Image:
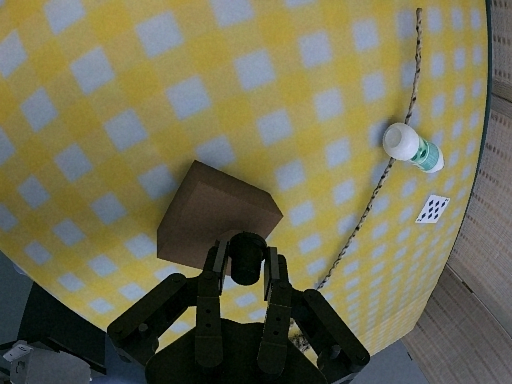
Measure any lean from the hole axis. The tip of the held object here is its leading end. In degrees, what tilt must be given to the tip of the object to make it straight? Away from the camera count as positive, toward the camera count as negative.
-6°

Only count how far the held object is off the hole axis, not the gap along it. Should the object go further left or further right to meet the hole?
left

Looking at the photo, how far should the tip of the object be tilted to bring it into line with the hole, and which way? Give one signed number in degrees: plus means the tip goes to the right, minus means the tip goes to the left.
-18°

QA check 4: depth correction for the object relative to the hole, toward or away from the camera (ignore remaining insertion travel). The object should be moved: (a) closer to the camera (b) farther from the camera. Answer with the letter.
b

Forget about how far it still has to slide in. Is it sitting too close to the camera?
Yes
